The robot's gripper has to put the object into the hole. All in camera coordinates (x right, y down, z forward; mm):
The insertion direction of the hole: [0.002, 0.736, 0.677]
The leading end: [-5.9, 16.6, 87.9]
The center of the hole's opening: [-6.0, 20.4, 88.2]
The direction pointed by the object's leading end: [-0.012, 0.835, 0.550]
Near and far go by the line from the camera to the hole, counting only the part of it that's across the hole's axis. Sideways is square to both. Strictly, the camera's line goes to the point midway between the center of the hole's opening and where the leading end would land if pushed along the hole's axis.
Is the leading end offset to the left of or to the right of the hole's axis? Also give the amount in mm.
0.4 mm right

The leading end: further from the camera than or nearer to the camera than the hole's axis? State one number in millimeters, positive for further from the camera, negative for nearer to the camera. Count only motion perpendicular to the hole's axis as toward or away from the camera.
2.3

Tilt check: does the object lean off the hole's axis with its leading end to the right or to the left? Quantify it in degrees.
2° left

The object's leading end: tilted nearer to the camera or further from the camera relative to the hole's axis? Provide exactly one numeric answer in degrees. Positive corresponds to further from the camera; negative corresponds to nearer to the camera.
-9
